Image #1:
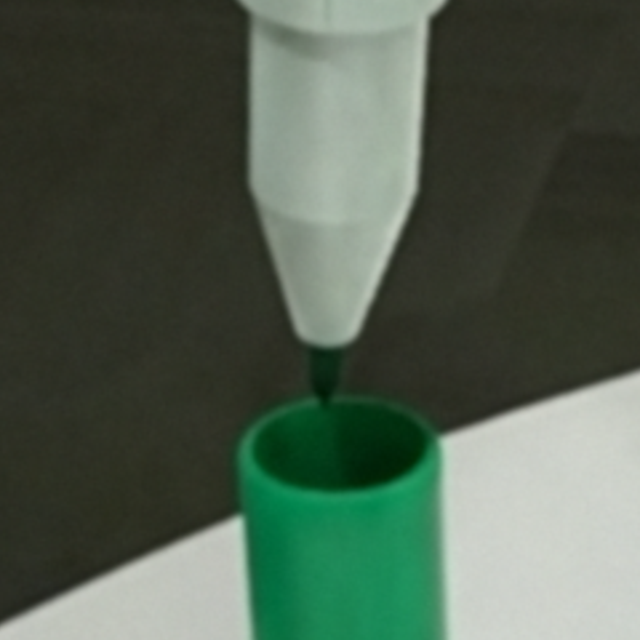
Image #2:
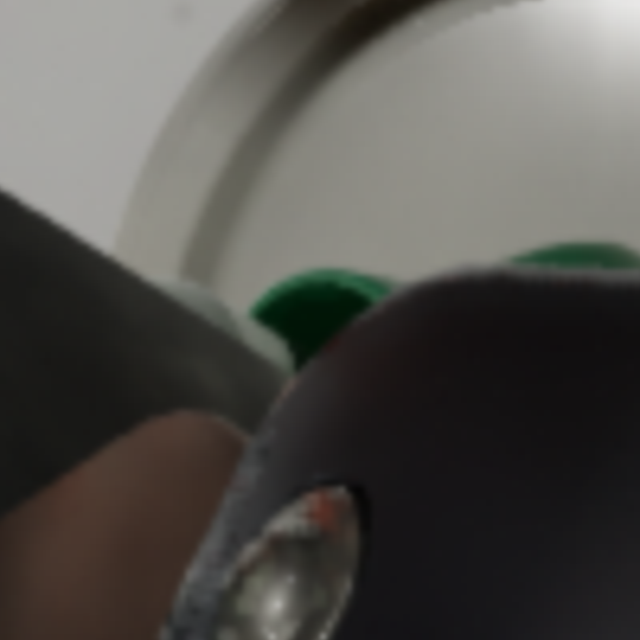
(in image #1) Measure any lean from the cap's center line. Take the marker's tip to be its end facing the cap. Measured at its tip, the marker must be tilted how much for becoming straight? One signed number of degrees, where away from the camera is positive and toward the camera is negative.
-5°
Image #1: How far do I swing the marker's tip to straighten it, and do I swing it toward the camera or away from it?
5°, toward the camera
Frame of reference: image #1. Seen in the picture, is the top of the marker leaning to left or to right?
right
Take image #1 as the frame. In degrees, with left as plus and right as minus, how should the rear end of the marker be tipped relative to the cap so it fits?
+4°
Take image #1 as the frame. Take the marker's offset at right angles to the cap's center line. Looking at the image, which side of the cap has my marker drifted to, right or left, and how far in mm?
Left, 0.7 mm
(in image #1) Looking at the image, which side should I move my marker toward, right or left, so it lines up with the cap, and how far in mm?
Right, 0.7 mm
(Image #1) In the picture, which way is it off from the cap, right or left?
left
